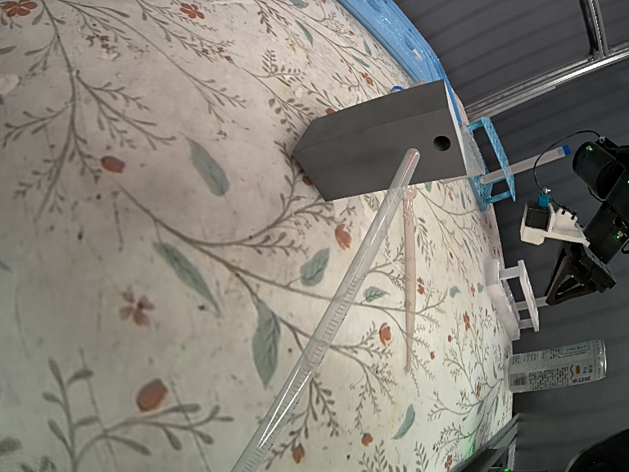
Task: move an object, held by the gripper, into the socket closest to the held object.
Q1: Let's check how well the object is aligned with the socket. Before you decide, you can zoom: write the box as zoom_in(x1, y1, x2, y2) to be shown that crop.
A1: zoom_in(350, 120, 470, 240)
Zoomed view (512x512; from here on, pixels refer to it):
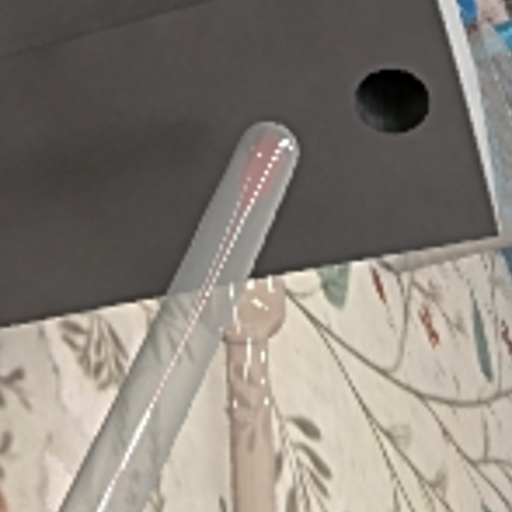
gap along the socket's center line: 3 mm
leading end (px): (276, 133)
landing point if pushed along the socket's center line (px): (277, 113)
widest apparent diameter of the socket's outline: 76 px
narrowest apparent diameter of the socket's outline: 65 px
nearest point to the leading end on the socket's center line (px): (393, 122)

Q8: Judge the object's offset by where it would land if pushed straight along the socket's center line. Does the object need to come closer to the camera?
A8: Yes.

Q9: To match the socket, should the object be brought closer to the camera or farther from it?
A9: Closer

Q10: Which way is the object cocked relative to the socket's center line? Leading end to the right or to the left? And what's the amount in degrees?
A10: 13 degrees right

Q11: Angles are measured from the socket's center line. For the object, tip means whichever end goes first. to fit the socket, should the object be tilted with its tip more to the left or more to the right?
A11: left

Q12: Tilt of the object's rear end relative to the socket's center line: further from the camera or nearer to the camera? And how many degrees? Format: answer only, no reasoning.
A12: 6 degrees further

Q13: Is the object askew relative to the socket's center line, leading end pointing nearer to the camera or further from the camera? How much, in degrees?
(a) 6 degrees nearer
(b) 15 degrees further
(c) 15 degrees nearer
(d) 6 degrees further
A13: a
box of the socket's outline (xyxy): [354, 68, 429, 133]
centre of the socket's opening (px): (392, 101)
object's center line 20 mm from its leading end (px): (206, 289)
